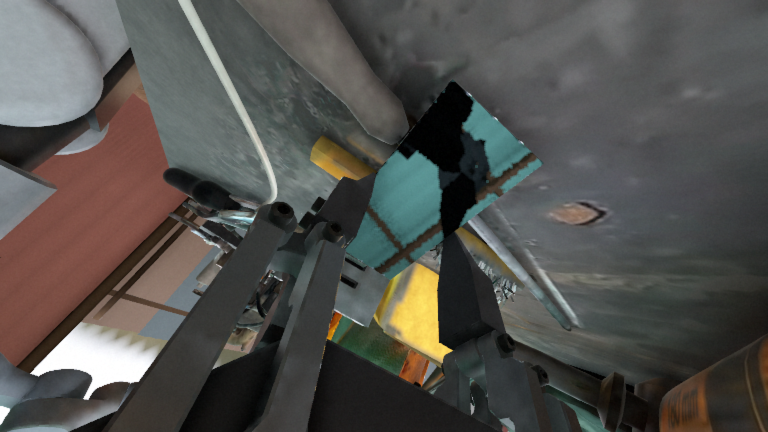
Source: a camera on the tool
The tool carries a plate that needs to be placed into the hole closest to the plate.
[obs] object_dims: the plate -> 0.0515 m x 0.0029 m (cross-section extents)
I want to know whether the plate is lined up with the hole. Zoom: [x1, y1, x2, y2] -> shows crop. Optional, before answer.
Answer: [230, 20, 620, 410]
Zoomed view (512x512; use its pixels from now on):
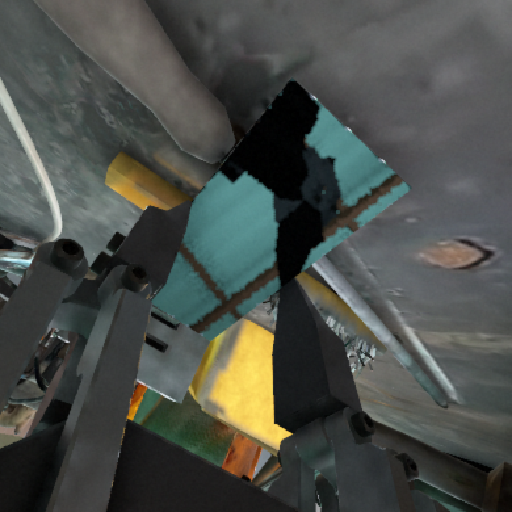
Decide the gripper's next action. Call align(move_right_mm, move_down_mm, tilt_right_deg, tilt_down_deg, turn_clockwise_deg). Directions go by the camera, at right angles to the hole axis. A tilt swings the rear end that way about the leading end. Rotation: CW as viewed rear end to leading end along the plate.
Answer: align(-1.6, -2.4, -18, 22, 1)
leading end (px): (169, 313)
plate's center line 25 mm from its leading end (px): (198, 285)
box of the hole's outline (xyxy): [102, 310, 168, 353]
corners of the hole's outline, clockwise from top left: (107, 310), (168, 344), (164, 353), (102, 318)
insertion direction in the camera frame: [-0.32, 0.31, 0.90]
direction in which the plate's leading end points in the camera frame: [-0.57, 0.59, 0.57]
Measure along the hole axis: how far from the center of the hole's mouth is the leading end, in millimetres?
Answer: Can't tell exactly when looking along the axis: probably 105 to 133 mm. A look from the side would settle it.
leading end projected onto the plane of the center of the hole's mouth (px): (138, 334)
